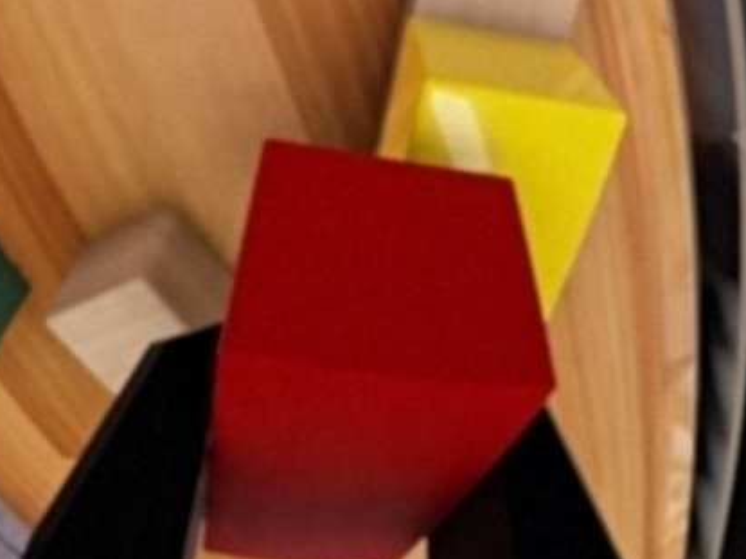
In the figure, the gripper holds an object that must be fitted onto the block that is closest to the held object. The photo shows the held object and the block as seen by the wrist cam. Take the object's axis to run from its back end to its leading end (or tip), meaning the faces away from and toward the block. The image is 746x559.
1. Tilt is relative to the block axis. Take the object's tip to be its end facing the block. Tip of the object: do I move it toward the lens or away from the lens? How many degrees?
Away from the lens, 11°
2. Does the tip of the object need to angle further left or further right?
Further left
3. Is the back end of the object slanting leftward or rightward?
It slants leftward.
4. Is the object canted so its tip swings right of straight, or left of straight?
Right
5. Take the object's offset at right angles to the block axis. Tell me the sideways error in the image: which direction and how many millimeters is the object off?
Left, 19 mm
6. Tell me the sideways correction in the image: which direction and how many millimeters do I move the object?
Right, 19 mm
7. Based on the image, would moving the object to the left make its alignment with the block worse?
Yes
